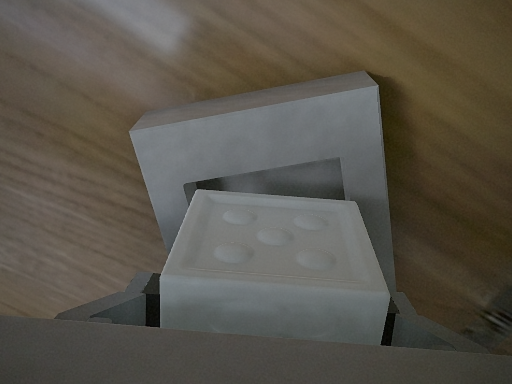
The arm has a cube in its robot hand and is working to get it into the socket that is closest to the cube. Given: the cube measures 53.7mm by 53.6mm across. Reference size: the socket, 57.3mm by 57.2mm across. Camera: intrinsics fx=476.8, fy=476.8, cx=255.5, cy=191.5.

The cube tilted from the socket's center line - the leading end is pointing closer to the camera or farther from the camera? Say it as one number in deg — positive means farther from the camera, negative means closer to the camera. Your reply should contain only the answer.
2

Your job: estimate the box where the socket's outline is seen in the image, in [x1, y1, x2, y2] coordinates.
[182, 155, 361, 312]

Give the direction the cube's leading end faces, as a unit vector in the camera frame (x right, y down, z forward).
[0.04, -0.39, 0.92]

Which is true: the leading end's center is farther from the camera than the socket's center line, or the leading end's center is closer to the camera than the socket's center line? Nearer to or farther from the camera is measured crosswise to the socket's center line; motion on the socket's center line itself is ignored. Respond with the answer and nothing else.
farther

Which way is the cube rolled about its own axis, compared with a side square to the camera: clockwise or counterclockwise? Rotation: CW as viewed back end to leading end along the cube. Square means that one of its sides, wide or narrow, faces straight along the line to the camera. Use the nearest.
clockwise

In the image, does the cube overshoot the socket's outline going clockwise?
Yes.

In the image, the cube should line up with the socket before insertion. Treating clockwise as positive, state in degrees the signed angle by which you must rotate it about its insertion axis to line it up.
-15°

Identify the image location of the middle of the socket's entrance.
(276, 240)

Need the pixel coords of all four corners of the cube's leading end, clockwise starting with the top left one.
(195, 187), (357, 200), (335, 330), (193, 319)

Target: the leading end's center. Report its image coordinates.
(270, 263)

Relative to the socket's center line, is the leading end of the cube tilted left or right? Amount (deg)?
right, 1 deg

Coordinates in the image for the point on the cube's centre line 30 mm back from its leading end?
(268, 317)

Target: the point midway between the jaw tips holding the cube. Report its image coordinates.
(268, 301)

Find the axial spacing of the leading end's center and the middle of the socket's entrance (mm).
10.5 mm

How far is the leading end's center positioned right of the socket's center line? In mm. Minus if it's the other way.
-2.5

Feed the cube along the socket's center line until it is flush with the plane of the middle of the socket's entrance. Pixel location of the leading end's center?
(269, 247)

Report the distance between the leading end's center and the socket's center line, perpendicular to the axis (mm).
4.0 mm
